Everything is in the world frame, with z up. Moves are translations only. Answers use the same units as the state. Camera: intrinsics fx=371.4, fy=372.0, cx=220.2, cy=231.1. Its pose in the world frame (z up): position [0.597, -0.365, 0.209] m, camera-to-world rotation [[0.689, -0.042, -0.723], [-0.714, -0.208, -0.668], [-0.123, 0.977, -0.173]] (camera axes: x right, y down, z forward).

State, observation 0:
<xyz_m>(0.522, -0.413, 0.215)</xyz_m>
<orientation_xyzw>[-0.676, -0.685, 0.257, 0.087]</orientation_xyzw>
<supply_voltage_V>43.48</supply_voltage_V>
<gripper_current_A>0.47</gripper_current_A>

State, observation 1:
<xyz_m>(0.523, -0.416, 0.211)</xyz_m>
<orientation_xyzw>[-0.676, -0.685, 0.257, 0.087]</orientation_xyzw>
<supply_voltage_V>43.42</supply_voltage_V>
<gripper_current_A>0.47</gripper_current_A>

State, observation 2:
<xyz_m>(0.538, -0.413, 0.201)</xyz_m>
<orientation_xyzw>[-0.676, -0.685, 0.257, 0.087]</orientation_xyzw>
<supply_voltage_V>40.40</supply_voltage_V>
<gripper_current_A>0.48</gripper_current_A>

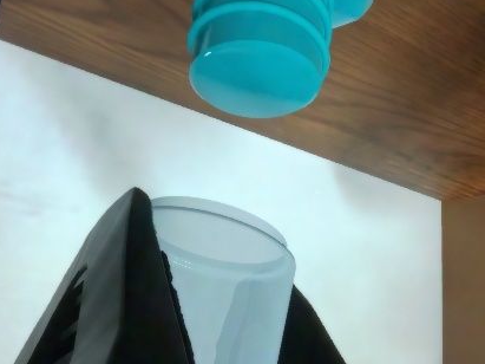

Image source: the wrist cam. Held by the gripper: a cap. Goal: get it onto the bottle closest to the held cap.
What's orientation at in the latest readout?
[-0.676, -0.685, 0.257, 0.087]
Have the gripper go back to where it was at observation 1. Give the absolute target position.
(0.523, -0.416, 0.211)
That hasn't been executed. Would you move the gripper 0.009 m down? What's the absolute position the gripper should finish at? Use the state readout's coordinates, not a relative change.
(0.538, -0.413, 0.192)
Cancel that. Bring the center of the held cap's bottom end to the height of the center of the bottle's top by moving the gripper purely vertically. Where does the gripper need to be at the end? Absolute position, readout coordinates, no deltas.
(0.538, -0.413, 0.171)
